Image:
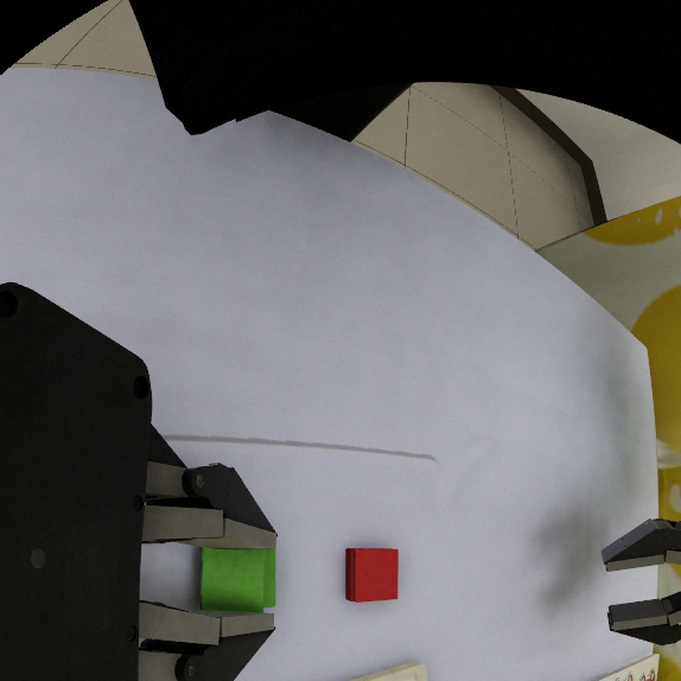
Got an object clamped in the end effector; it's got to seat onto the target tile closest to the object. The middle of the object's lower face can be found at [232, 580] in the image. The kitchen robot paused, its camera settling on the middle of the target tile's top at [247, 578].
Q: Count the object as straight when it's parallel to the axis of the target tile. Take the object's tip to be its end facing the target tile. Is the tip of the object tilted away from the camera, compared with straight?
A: Yes
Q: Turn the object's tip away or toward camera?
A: toward
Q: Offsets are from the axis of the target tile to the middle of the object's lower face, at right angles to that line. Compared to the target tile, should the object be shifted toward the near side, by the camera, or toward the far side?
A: Toward the far side, 8 mm.
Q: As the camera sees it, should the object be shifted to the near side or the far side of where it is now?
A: the far side
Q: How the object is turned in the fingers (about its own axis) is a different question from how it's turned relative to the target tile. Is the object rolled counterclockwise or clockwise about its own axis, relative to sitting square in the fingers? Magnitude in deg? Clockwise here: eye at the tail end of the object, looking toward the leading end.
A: 0°
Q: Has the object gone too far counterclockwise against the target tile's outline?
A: No
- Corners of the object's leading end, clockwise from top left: [202, 546], [264, 550], [262, 613], [200, 612]
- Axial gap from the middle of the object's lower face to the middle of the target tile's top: 6 mm
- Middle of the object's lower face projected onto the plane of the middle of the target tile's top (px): [228, 579]
